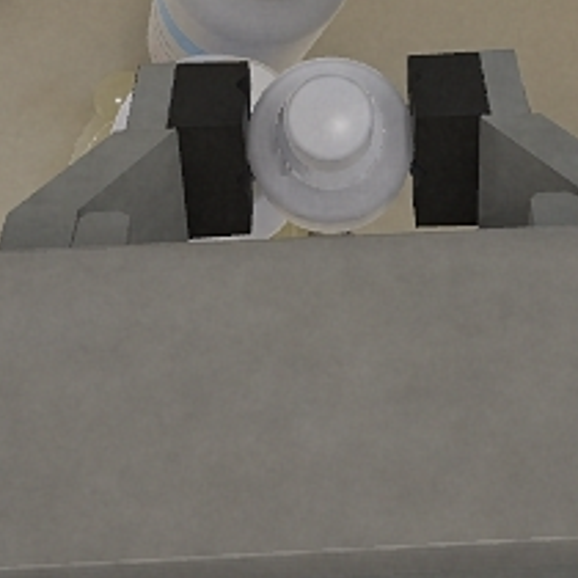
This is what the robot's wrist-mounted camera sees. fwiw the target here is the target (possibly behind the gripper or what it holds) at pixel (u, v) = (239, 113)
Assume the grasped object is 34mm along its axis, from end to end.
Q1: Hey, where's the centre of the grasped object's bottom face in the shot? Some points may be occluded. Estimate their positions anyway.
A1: (331, 153)
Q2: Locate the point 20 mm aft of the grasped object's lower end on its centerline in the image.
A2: (330, 133)
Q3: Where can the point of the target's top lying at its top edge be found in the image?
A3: (240, 58)
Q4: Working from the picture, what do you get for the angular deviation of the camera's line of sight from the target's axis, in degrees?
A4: 10
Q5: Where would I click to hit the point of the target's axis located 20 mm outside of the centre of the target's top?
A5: (253, 91)
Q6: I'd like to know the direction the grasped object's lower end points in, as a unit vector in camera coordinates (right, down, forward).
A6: [-0.04, 0.27, 0.96]
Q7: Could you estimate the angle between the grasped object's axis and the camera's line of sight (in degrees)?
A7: 7
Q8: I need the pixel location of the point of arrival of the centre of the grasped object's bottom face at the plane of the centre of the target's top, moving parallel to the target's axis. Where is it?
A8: (318, 163)
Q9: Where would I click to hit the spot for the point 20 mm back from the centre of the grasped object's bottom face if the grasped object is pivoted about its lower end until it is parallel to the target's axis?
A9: (357, 134)
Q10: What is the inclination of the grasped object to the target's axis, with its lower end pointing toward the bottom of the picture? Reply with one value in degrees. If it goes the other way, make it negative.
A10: 0
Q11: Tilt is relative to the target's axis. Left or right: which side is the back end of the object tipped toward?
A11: Left
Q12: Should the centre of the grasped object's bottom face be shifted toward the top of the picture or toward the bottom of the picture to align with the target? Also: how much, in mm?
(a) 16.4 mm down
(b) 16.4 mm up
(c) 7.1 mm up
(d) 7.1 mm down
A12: c
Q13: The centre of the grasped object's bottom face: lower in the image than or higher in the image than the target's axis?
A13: lower
